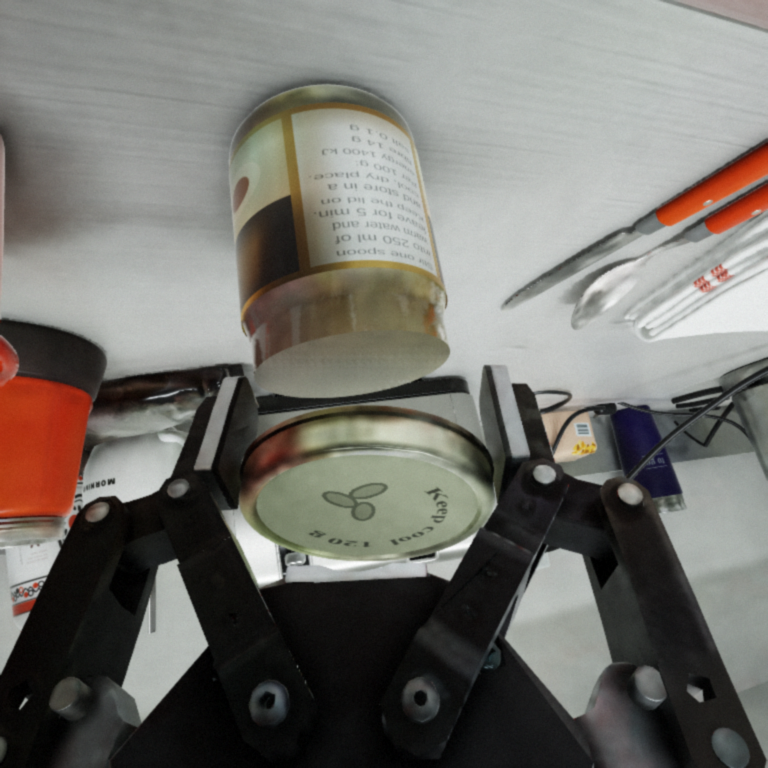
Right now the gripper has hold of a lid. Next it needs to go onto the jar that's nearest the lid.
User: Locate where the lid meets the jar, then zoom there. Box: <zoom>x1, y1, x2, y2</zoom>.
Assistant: <zoom>130, 220, 530, 620</zoom>
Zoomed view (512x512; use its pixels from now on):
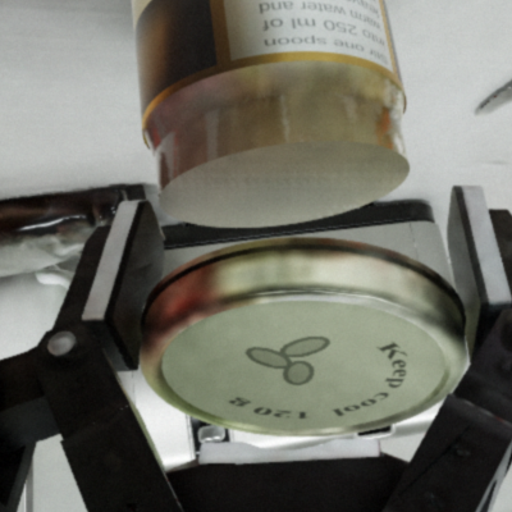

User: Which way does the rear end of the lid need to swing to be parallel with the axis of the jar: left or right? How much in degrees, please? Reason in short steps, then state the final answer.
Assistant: Leading end at (304, 333)
10 mm back along its center line: (304, 372)
If it were straight, that would be at (310, 376)
The difference has a component of 5.7 px left
At about 4.37 px/mm, that's 5.7 / 4.37 = 1.3 mm
Its rear end leans asin(1.3 / 10) = 7° that way, so its leading end points right
Answer: Right, 7 degrees

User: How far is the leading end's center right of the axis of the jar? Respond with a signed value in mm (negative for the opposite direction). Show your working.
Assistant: Leading end at (304, 333), jar at (286, 191)
Gap along the axis ≈ 39.3 mm
Pushed straight on, it lands at (282, 177)
Its miss has a component of 2.2 px left
Scale that way ≈ 3.83 px/mm
Offset = 2.2 / 3.83 = 0.6 mm
Answer: -0.6

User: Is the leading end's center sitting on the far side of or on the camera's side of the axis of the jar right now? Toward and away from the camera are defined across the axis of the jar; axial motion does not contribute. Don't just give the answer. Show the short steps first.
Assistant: Leading end at (304, 333), jar at (286, 191)
Gap along the axis ≈ 39.3 mm
Pushed straight on, it lands at (282, 177)
Its miss has a component of 14.5 px towards the camera
Scale that way ≈ 1.24 px/mm
Offset = 14.5 / 1.24 = 11.7 mm
Answer: Camera's side

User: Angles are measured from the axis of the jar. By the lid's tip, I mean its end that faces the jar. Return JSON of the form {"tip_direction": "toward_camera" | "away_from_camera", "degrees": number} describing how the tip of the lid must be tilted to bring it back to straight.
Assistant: {"tip_direction": "toward_camera", "degrees": 24}

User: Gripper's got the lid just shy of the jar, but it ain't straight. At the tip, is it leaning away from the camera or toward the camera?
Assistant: Away
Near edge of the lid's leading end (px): (301, 235)
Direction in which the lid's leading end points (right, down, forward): [-0.01, -0.77, 0.64]
